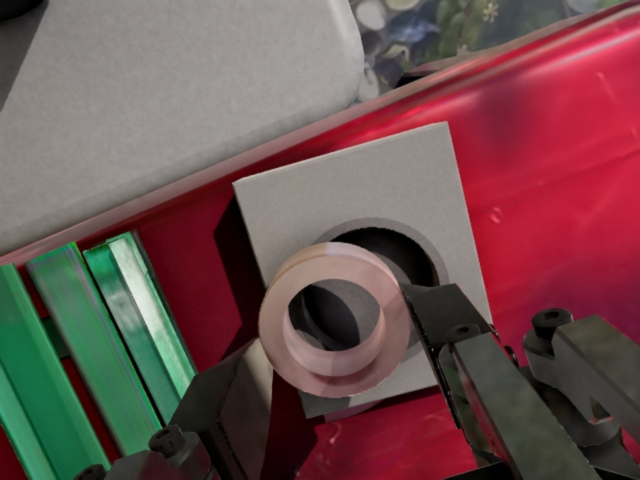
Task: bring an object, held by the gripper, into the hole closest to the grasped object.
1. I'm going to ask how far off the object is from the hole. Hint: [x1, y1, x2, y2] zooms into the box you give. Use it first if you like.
[170, 130, 520, 480]
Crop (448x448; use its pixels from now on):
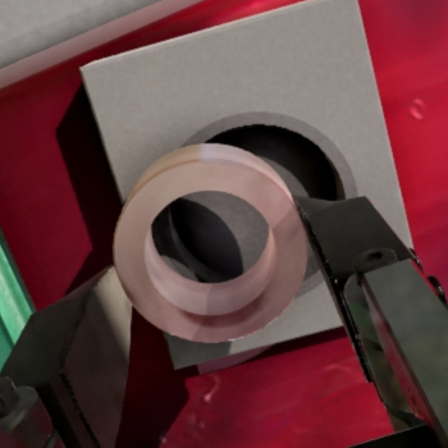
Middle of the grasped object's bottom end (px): (210, 228)
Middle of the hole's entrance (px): (257, 212)
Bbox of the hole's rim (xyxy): [168, 124, 346, 294]
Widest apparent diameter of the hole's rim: 178 px
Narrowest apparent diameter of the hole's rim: 169 px
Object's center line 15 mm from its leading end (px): (209, 251)
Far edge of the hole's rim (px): (274, 293)
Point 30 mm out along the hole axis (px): (272, 256)
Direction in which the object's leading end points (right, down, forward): [0.03, -0.20, 0.98]
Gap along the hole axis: 10 mm
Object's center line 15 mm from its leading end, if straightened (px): (212, 251)
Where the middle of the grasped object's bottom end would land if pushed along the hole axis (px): (208, 215)

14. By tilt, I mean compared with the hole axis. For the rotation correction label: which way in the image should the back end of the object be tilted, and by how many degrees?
Right, 2°

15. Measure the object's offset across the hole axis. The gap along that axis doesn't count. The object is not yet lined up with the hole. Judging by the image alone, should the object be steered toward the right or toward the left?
Toward the right

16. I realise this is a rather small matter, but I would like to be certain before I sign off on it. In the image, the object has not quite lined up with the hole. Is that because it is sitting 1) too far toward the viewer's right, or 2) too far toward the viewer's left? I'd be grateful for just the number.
2
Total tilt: 2 degrees
